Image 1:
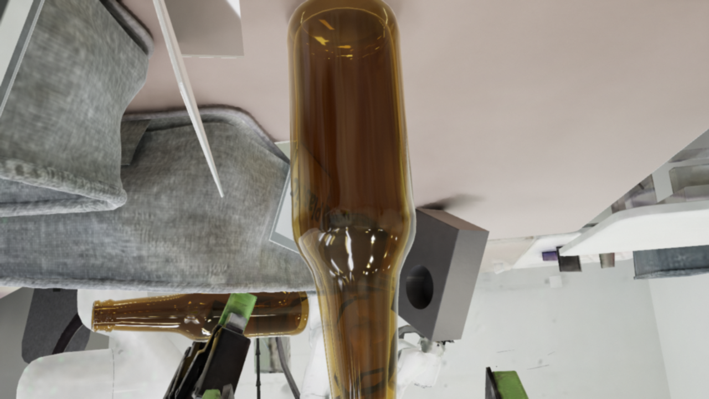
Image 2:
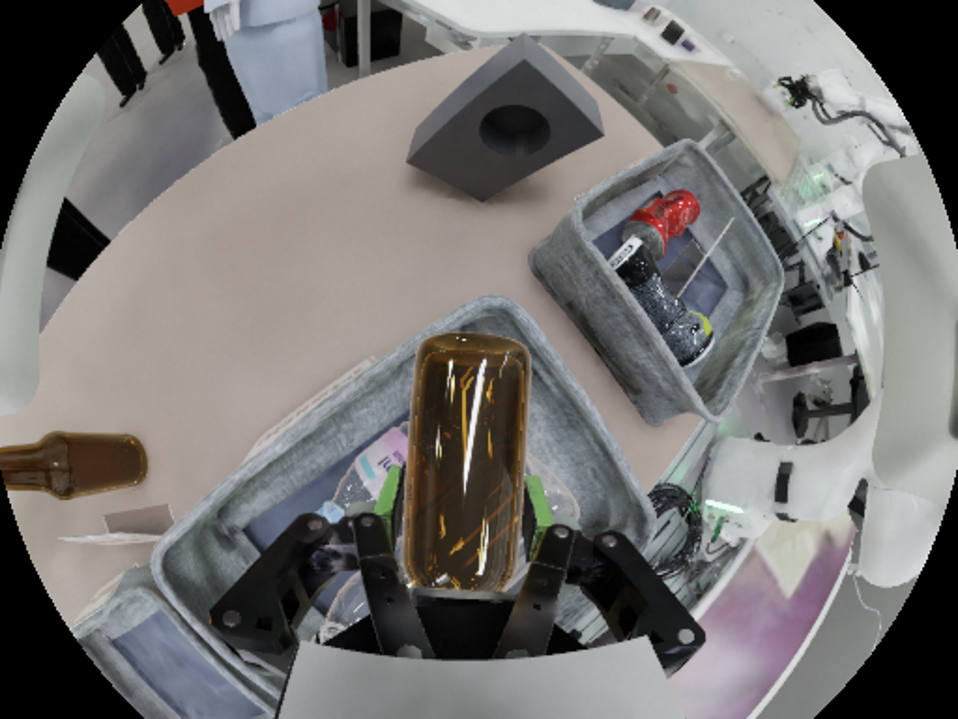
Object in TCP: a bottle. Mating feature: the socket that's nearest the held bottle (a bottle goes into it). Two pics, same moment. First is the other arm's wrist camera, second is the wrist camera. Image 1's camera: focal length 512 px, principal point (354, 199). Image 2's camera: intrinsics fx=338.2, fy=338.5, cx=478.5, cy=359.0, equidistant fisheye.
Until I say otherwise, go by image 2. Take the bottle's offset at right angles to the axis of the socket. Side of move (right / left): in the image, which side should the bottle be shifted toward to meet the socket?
Right
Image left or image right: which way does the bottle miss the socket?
Image left
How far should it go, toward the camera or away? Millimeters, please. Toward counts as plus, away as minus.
-26.0 mm
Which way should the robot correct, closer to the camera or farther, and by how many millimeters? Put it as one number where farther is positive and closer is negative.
+26.0 mm
